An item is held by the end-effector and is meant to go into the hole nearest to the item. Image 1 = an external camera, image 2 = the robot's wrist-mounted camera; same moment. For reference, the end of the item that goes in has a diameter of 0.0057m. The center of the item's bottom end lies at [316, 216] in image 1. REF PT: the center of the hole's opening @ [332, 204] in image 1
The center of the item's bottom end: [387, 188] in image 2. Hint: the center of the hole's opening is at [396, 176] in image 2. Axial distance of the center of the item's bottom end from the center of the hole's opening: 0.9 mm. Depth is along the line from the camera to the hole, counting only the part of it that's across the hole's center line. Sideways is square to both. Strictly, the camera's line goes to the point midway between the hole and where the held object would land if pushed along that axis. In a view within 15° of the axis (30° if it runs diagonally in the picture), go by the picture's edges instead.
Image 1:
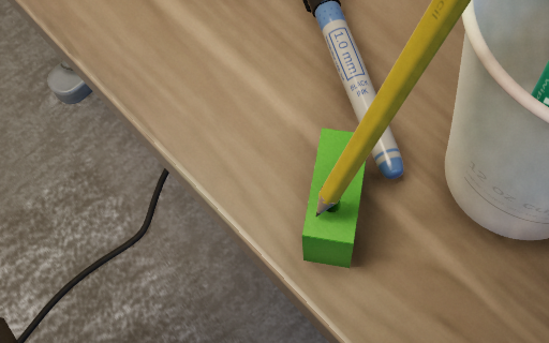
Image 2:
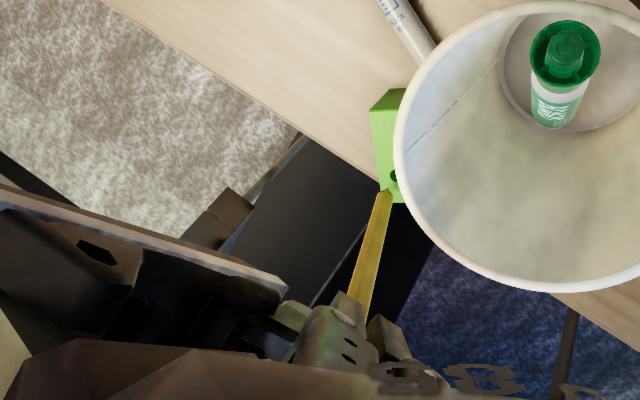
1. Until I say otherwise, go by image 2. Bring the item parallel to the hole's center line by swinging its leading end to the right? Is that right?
yes

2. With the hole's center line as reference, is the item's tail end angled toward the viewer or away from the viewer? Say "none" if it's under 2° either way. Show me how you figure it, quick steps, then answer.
If it were straight, the item would be seen about 31° from end-on
It's seen about 16° from end-on
Its tail end leans 31 - 16 = 15° toward the viewer, so its leading end points away from the viewer
So: toward

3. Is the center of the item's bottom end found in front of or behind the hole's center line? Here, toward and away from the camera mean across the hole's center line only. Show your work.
Image 2: leading end at [387, 188], hole at [396, 176]
Image 1: leading end at [316, 216], hole at [332, 204]
Let g be the gap along the axis, d the offset away from image 2's camera, and s the offset to the right in image 2
s ≈ -0.1 mm
In image 2 it looks 6.9 mm out along the axis: 0.5 g + 0.86 d = 6.9
In image 1 it looks -4.6 mm out along the axis: 0.37 g - 0.67 d - 0.65 s = -4.6
Solving: g = 0.9 mm, d = 7.5 mm
So: behind
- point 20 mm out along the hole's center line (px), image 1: [333, 182]
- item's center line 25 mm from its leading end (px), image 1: [337, 182]
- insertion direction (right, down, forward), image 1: [0.06, 0.41, 0.91]
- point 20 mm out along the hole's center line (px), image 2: [382, 195]
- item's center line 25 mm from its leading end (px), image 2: [383, 204]
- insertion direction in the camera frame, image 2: [0.38, -0.44, 0.81]
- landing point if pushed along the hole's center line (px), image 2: [388, 187]
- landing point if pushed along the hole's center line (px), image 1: [316, 217]
